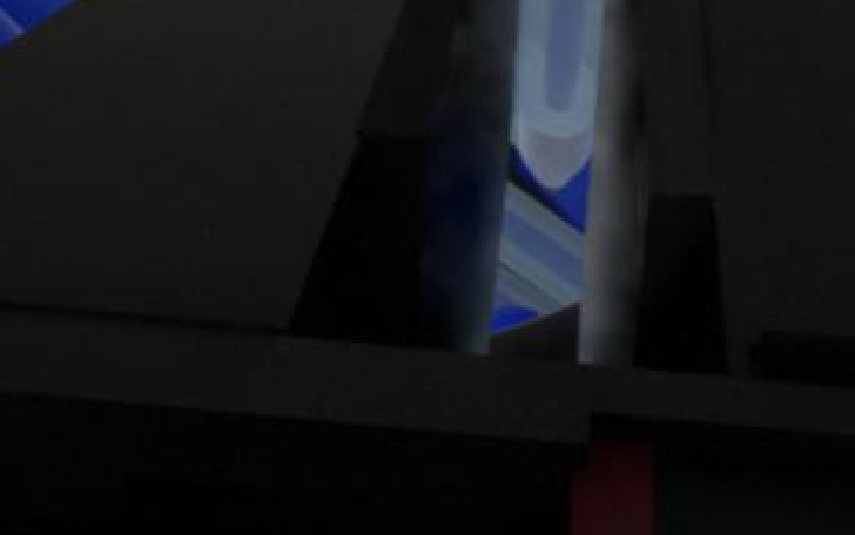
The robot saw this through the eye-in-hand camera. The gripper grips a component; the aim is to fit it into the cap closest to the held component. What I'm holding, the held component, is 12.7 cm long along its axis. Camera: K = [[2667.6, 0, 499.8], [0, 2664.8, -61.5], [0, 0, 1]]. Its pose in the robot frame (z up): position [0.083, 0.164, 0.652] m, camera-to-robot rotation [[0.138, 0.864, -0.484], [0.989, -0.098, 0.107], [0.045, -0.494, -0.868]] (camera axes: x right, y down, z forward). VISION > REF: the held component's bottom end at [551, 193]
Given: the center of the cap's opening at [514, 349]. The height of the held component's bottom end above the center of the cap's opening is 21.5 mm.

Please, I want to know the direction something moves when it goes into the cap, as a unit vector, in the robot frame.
[0.00, 0.00, -1.00]

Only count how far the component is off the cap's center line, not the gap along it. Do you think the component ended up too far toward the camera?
No

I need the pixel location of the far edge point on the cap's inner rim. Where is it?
[519, 313]

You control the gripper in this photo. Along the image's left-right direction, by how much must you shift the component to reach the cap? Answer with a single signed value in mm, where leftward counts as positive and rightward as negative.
+1.4 mm

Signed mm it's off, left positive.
-1.4 mm

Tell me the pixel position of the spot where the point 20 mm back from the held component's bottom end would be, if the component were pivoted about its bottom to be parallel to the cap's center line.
[565, 98]

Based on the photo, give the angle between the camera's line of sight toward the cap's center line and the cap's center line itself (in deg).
21

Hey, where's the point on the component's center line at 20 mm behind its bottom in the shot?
[557, 116]

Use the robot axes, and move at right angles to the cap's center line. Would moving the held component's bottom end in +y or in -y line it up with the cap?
-y

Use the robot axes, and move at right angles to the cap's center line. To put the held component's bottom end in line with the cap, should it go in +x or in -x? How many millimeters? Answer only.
6.8 mm +x

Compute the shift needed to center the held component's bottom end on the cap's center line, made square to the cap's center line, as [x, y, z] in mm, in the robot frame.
[6.8, -3.4, 0.0]

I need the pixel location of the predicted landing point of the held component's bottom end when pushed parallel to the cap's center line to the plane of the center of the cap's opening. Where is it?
[537, 282]

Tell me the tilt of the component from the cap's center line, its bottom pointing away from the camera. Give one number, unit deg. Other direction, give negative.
+5

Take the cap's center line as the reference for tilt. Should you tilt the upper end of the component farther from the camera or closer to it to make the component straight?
farther

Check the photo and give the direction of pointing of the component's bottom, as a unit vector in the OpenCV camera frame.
[-0.01, 0.42, 0.91]
